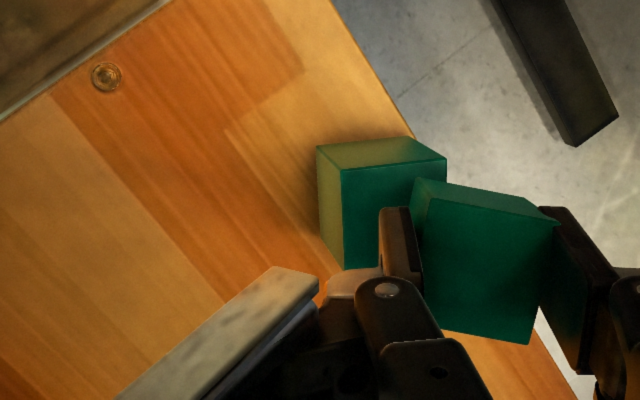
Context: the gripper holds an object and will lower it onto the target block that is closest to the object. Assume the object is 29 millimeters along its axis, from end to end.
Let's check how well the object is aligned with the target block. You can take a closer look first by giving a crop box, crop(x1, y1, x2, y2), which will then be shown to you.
crop(190, 0, 580, 390)
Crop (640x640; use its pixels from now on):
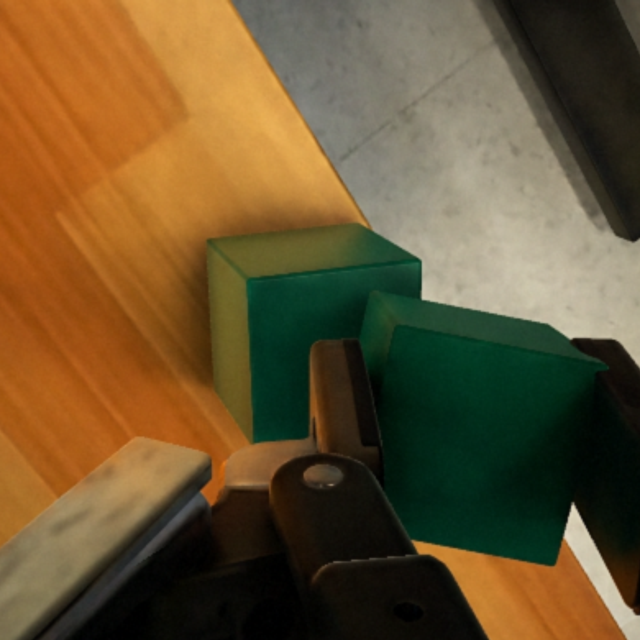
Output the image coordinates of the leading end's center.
[439, 394]
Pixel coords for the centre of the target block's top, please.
[338, 357]
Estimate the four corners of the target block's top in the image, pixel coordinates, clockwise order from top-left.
[246, 278], [424, 257], [422, 429], [254, 455]
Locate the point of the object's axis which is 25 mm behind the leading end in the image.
[471, 440]
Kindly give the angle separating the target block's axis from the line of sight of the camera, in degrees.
27°
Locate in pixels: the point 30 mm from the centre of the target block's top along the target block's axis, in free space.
[412, 427]
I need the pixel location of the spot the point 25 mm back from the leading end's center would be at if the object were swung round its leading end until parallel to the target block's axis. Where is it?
[514, 457]
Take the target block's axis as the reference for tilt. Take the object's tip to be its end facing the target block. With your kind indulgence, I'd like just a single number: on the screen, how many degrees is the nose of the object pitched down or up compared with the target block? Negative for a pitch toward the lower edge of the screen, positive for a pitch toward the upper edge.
-7°
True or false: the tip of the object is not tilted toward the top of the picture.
True
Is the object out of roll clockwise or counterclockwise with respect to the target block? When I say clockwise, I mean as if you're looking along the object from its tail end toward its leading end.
Clockwise
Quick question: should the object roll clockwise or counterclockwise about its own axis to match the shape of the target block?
Counterclockwise
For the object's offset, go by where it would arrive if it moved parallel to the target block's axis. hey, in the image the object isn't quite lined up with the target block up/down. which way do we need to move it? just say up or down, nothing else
up
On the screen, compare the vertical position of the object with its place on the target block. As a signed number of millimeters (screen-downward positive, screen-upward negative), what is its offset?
+4.9 mm
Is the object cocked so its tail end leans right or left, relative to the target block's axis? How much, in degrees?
Left, 14°
